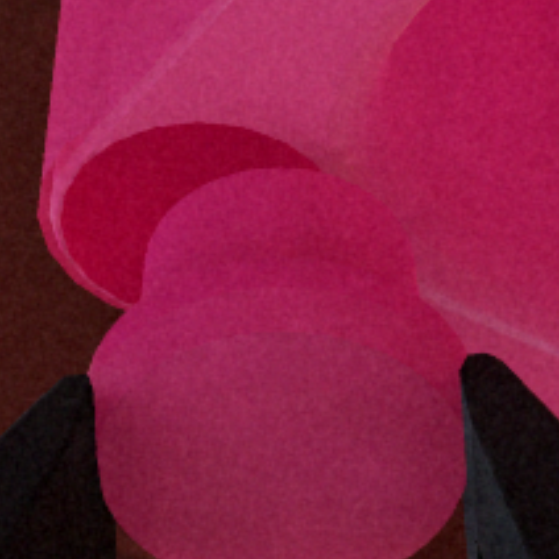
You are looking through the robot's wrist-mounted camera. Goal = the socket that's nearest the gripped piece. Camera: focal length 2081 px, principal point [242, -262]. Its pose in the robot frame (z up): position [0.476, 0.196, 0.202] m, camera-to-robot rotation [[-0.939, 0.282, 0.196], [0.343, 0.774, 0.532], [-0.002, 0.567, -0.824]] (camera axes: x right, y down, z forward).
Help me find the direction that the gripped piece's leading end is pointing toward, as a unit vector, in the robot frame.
[0.03, 0.09, -1.00]
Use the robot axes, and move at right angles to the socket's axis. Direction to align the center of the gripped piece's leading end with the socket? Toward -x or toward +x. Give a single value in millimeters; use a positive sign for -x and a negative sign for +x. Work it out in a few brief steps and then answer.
Move to the right ≈ -6.5 mm, along [-0.94, 0.35, 0.00]
Move further from the camera ≈ 2.3 mm, along [0.35, 0.94, 0.00]
x: -6.5 × -0.94 + 2.3 × 0.35 = 6.9 mm
Answer: -6.9
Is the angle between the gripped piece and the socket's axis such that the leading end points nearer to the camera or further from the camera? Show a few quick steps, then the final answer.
If it were straight, the gripped piece would be seen about 49° from end-on
It's seen about 44° from end-on
Its back end leans 49 - 44 = 5° nearer to the camera, so its leading end points further from the camera
Answer: further
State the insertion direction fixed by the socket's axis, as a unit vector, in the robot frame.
[0.00, 0.00, -1.00]
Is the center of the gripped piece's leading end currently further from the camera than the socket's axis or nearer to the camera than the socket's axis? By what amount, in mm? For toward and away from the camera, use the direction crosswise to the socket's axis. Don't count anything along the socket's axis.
2.3 mm nearer
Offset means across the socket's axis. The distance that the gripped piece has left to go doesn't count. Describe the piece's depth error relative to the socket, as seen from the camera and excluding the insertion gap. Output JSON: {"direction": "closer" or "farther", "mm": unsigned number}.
{"direction": "closer", "mm": 2.3}
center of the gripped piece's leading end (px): [279, 272]
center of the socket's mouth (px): [201, 224]
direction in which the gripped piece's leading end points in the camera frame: [0.01, -0.49, 0.87]
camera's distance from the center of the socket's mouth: 18.1 cm
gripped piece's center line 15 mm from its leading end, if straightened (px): [282, 427]
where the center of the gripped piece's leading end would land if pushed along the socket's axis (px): [278, 205]
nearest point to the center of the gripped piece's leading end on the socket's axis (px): [199, 290]
